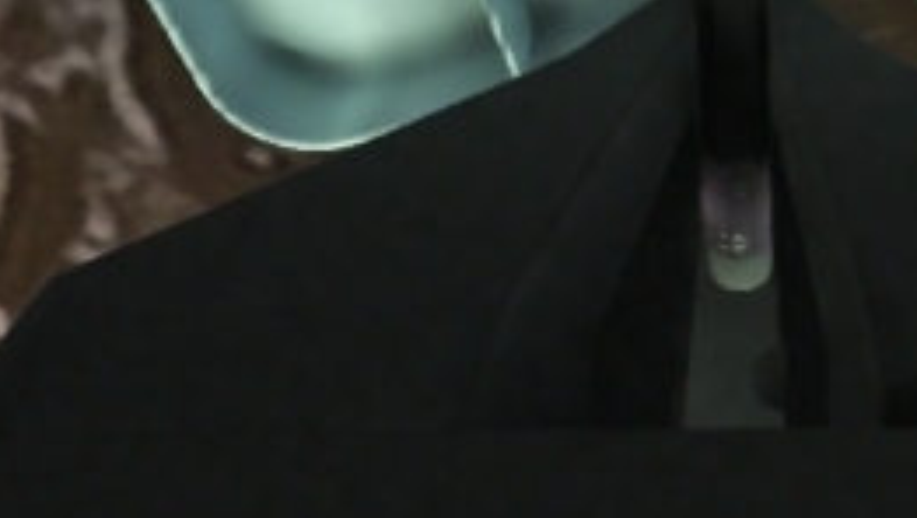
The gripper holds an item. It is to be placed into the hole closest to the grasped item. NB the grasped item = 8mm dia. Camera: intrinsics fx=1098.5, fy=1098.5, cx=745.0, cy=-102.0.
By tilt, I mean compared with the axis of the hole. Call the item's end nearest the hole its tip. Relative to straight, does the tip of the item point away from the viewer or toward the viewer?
away
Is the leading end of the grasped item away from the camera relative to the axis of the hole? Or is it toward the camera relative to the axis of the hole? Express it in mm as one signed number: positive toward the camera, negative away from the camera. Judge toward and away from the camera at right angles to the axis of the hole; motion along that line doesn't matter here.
2
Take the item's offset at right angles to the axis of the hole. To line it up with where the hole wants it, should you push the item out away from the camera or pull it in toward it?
Push out
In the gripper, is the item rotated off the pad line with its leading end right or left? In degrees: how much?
0°
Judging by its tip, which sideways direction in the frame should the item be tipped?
Right
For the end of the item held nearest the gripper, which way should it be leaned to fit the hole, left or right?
left
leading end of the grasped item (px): (740, 271)
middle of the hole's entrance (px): (792, 373)
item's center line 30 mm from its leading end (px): (734, 47)
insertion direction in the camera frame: [0.22, 0.88, 0.43]
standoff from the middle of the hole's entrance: 20 mm
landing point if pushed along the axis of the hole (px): (778, 393)
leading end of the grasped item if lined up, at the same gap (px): (756, 252)
